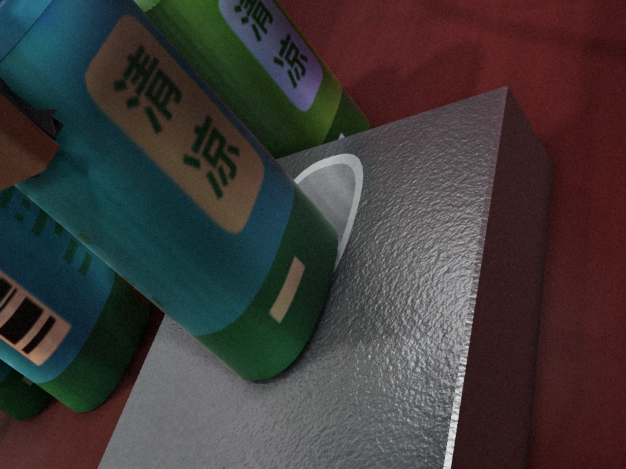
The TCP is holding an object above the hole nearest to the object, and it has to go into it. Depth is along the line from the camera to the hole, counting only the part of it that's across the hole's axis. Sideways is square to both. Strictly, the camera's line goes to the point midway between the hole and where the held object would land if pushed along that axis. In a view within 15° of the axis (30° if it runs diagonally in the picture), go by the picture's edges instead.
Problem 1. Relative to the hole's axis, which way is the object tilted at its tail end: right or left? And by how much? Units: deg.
left, 1°

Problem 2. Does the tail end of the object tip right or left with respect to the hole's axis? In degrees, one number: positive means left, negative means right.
1

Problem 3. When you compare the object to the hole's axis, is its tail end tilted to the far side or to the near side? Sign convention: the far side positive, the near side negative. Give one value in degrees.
1

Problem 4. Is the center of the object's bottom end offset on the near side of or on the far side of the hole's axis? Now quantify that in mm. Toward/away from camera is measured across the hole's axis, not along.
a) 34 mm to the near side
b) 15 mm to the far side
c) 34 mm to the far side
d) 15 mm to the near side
d

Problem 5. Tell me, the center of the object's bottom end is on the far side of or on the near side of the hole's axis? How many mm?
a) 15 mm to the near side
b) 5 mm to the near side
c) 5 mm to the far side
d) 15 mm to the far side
a
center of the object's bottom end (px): (287, 295)
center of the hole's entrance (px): (305, 231)
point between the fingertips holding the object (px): (72, 62)
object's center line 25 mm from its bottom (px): (207, 217)
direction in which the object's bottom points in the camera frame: [0.55, 0.64, 0.54]
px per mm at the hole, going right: 4.6
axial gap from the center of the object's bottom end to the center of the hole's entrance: 2 mm
